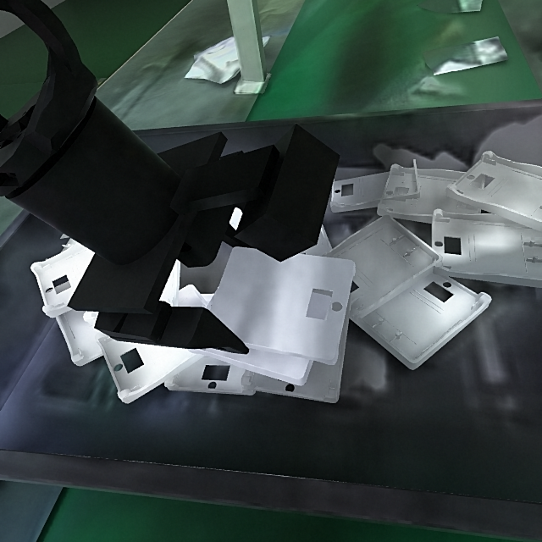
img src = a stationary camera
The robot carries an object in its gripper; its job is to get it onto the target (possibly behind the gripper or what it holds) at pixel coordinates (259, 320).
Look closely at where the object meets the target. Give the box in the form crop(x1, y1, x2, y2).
crop(100, 160, 410, 470)
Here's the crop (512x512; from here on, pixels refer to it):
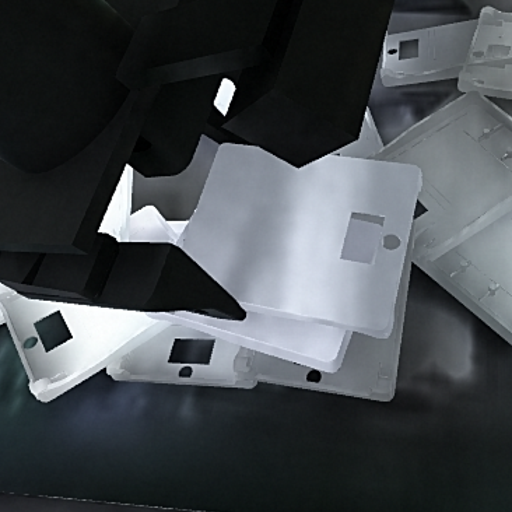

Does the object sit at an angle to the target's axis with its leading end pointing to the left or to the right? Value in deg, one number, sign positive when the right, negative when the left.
+8.0

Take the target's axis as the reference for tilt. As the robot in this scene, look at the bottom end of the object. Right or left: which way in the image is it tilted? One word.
right

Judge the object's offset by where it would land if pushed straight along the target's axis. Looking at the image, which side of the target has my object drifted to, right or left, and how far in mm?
Right, 17.3 mm

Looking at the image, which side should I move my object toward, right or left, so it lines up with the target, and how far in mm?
Left, 17.3 mm

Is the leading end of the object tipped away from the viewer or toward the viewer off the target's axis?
Away

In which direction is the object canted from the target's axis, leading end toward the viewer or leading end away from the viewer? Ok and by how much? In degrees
10.4 deg away

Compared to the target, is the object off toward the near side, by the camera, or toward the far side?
Toward the near side, 4.0 mm.

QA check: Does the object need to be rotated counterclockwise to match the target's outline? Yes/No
No

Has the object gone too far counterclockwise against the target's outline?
Yes

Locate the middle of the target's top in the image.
x=263, y=264

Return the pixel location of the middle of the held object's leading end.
x=299, y=236

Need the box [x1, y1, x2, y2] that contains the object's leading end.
[175, 153, 423, 341]

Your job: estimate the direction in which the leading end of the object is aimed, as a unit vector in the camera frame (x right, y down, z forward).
[0.24, 0.48, 0.84]

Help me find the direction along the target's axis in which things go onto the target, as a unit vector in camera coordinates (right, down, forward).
[0.15, 0.66, 0.74]

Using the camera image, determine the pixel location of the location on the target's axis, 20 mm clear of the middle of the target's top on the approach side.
x=254, y=236

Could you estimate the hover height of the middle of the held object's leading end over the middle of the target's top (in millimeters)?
17.4

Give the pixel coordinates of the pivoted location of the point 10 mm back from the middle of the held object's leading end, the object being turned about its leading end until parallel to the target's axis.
x=296, y=221

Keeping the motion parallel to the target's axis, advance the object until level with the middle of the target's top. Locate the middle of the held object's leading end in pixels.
x=305, y=261
